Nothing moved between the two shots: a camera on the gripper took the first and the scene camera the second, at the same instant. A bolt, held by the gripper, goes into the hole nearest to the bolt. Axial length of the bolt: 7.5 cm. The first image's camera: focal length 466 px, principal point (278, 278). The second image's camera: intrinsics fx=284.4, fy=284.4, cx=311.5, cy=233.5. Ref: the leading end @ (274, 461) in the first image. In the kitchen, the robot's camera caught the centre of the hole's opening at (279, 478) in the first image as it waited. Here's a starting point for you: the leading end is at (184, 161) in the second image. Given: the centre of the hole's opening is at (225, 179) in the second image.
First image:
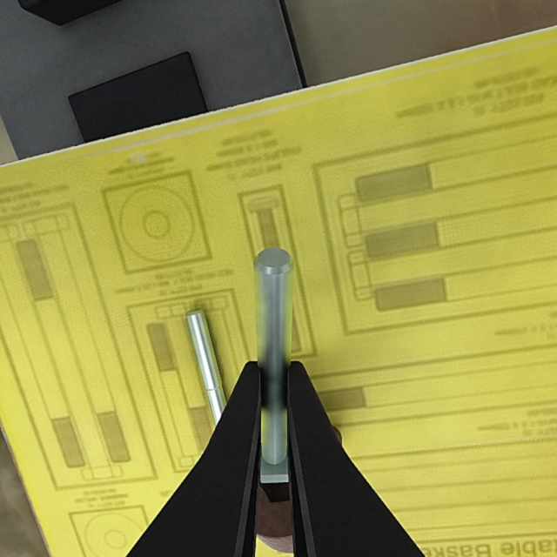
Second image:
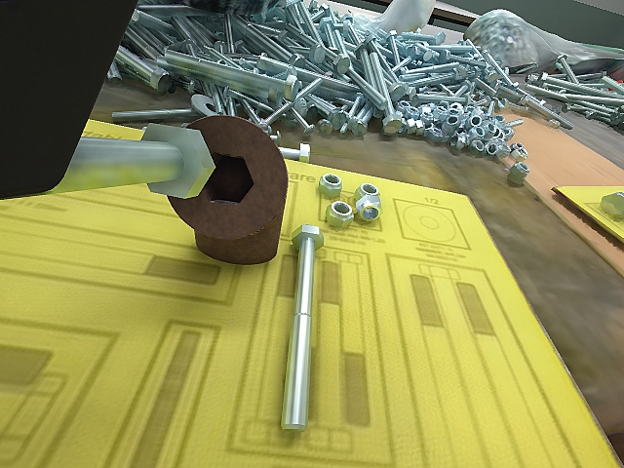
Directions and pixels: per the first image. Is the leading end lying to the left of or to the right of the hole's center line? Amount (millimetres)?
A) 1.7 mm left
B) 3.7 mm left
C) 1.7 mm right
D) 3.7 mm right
D
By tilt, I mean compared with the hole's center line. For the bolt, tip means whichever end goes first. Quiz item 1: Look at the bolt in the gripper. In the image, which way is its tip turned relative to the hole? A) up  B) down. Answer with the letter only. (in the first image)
B
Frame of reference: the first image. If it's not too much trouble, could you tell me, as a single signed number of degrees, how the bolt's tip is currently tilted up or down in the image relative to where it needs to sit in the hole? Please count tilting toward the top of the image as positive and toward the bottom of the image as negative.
-8°
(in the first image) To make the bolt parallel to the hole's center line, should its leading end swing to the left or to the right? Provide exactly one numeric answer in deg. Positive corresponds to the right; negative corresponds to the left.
14
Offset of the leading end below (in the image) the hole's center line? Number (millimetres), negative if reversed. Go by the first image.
2.8
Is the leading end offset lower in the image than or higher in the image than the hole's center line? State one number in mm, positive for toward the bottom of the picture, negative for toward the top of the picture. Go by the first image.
2.8
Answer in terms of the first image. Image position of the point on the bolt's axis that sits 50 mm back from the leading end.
(274, 347)
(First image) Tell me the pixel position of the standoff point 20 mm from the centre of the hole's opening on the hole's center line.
(264, 456)
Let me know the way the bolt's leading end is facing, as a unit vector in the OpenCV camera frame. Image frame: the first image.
[0.00, 0.76, 0.65]
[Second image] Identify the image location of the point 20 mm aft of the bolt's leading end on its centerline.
(96, 163)
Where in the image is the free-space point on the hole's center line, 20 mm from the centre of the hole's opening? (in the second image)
(204, 178)
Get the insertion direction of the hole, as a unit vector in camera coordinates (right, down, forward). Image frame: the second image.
[-0.07, -0.18, 0.98]
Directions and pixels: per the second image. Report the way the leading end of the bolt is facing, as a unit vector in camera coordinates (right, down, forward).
[0.20, -0.26, 0.95]
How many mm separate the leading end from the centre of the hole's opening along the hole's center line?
22.3 mm
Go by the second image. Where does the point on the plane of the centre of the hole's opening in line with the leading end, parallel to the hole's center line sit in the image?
(213, 166)
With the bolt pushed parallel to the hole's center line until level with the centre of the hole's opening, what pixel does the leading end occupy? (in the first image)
(291, 486)
